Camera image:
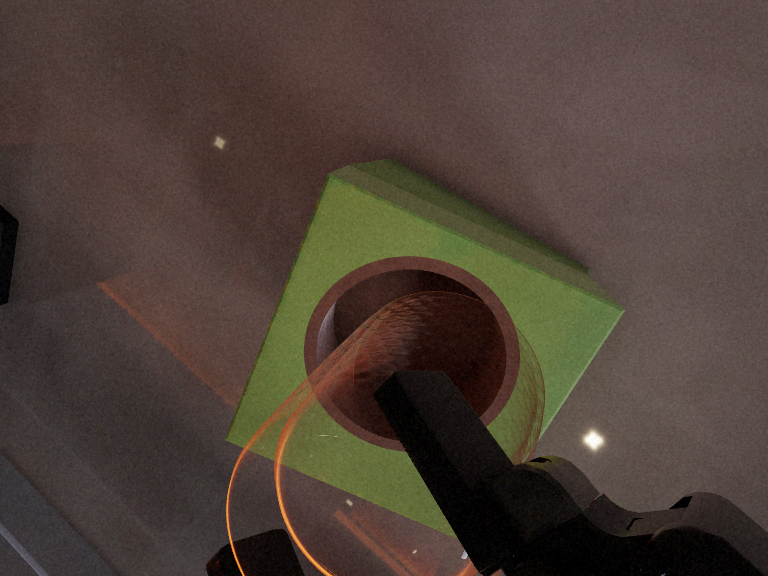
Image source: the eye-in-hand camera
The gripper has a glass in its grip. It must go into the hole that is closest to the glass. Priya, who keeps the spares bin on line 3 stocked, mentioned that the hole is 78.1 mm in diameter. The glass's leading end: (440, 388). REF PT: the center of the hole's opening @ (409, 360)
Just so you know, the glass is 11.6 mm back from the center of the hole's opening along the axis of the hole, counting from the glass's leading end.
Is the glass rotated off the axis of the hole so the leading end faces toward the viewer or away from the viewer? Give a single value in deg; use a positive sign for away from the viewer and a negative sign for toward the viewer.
7.5

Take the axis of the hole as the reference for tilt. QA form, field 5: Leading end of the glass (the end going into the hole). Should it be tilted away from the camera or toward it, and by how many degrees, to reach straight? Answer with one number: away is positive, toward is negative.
-7.5°

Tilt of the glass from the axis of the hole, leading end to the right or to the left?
Right

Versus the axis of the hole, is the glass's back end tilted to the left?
Yes

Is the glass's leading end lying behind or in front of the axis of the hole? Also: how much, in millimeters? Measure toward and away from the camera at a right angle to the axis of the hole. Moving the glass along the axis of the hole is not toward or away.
5.6 mm behind
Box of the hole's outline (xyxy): [316, 269, 506, 441]
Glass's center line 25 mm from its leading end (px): (424, 414)
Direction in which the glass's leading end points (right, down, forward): [0.33, -0.17, 0.93]
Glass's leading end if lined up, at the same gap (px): (408, 374)
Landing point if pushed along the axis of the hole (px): (439, 374)
